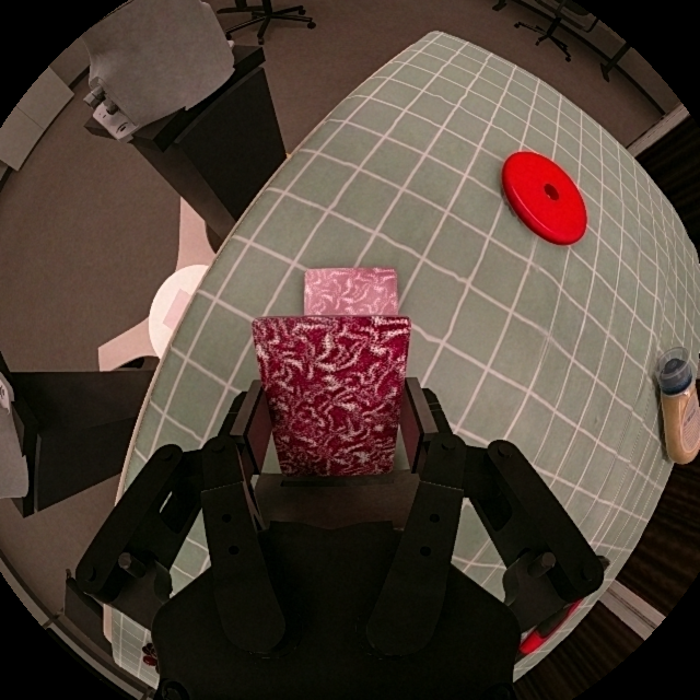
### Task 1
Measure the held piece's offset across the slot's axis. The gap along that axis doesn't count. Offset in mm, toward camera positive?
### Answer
-3.2 mm

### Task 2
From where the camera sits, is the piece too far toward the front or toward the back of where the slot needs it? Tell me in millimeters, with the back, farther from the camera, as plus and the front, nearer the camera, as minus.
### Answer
+3.2 mm

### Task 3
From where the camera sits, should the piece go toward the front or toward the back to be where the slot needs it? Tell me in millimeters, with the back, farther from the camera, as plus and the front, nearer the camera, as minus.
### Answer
-3.2 mm

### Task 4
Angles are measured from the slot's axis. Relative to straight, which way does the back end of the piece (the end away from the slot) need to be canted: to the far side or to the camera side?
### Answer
Far side

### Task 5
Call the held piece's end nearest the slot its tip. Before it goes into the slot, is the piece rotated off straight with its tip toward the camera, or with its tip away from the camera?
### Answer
It's rotated with its tip away from the camera.

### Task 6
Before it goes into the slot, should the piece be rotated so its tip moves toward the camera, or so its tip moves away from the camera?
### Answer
It should be rotated so its tip moves toward the camera.
